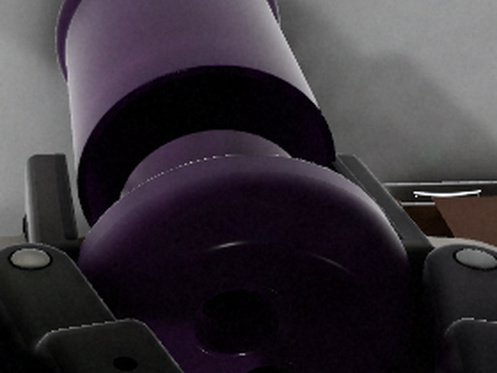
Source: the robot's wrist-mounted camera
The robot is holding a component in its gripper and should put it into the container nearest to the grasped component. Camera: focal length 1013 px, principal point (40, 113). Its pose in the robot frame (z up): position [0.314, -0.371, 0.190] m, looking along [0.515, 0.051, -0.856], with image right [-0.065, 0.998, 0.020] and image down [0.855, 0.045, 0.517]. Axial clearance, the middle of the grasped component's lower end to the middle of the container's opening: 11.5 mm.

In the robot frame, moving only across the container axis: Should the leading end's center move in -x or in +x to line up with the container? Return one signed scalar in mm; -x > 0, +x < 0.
-2.3

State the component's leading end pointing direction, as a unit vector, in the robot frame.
[-0.02, 0.00, -1.00]

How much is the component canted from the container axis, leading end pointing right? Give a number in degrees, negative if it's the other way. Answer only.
+1

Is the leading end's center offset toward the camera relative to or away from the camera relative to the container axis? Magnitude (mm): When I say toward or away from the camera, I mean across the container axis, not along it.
Toward, 2.6 mm

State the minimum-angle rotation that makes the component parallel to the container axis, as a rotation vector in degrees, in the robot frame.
[0, -1, 0]

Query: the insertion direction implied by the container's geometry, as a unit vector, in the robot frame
[0.00, 0.00, -1.00]
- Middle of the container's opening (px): (206, 178)
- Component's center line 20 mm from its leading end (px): (235, 298)
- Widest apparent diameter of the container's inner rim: 242 px
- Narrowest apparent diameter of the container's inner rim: 194 px
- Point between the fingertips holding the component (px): (187, 200)
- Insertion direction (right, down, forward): [-0.02, -0.52, 0.86]
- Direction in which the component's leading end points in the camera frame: [-0.02, -0.53, 0.84]
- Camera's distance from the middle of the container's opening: 17.0 cm
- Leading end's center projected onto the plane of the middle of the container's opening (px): (200, 166)
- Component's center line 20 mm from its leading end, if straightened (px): (236, 295)
